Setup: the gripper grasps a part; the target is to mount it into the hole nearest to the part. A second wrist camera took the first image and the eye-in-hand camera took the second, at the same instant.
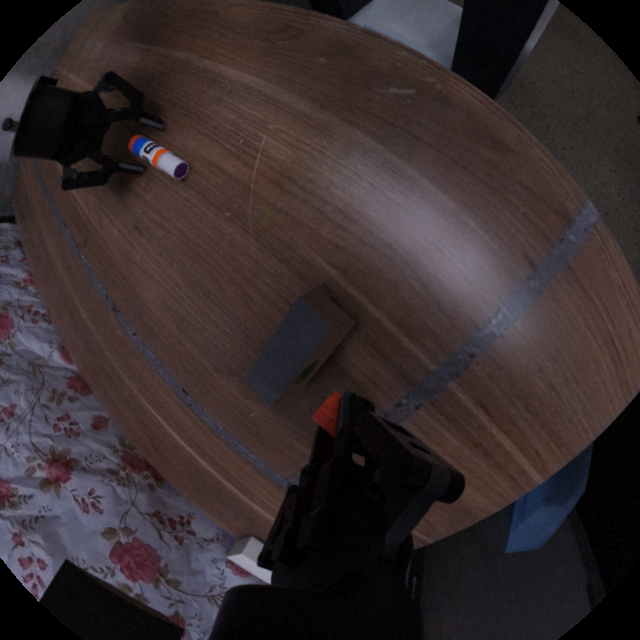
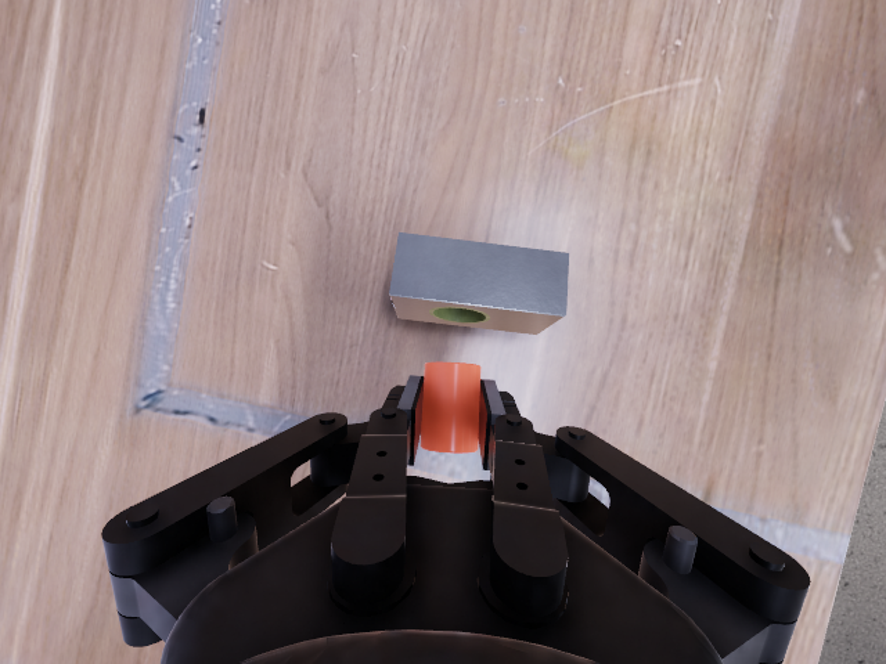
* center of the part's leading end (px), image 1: (324, 404)
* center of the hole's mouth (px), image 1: (308, 371)
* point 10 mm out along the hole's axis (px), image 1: (317, 381)
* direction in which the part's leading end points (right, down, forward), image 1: [-0.74, -0.60, 0.31]
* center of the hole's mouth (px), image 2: (459, 315)
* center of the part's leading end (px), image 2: (452, 364)
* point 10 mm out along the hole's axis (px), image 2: (457, 335)
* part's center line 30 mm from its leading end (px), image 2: (449, 434)
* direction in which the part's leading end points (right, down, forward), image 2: [0.05, -0.98, 0.18]
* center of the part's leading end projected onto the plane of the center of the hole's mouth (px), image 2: (459, 307)
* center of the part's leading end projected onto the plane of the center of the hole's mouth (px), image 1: (297, 377)
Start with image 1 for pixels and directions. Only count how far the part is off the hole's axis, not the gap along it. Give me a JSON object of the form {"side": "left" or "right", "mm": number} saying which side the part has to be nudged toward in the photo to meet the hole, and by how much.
{"side": "right", "mm": 8.3}
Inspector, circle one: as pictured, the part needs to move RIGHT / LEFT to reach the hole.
Right
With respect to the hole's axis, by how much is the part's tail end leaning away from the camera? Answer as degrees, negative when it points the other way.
-1
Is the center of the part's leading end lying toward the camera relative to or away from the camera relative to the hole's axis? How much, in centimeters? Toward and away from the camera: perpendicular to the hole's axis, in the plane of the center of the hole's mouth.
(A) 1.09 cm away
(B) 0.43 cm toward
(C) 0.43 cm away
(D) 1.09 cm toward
D
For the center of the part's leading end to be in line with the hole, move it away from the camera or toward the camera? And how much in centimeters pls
away, 1.09 cm
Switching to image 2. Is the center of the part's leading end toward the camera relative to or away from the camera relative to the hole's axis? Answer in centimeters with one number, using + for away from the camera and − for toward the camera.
-1.37
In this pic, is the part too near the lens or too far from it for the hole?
Too near
